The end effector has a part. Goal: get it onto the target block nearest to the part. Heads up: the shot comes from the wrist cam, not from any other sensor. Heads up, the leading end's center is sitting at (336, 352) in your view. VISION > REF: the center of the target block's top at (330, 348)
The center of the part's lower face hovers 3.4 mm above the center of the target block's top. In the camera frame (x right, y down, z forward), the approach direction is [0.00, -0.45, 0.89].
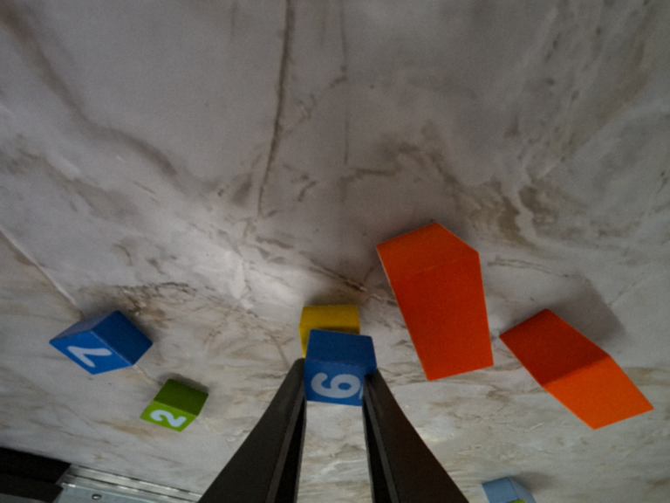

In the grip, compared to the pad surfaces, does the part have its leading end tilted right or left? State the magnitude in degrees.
Right, 1 degree
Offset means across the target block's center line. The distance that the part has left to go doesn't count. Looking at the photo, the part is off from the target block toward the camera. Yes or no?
Yes
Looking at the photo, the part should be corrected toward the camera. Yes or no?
No
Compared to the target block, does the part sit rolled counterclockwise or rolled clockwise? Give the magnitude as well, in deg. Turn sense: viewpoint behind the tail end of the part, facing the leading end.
Clockwise, 11 degrees
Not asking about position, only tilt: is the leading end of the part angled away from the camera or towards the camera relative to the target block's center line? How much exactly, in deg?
Away, 1 degree
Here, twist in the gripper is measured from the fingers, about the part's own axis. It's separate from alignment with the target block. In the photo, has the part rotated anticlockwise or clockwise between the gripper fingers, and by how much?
It has rotated 9° clockwise between the fingers.
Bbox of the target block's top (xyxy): [297, 326, 360, 367]
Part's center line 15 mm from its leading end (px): (336, 385)
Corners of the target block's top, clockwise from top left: (297, 328), (360, 326), (359, 366), (304, 367)
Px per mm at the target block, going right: 2.0
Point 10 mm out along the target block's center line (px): (329, 368)
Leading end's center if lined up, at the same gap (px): (330, 354)
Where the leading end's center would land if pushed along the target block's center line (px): (336, 346)
